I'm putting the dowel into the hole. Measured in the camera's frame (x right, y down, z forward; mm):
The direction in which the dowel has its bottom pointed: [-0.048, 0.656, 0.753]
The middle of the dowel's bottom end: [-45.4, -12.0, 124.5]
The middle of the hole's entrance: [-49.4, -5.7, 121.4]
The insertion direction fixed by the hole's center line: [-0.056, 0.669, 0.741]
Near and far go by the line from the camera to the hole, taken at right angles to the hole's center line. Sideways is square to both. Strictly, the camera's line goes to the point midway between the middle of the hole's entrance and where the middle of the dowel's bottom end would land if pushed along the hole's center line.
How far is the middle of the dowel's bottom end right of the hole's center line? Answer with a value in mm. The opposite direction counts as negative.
6.4
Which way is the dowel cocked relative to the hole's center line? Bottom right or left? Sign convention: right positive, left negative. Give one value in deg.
1
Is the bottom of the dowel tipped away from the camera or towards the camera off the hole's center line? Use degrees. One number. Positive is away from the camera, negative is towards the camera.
1
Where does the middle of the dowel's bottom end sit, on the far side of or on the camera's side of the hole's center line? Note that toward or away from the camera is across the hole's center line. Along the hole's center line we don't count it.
Far side
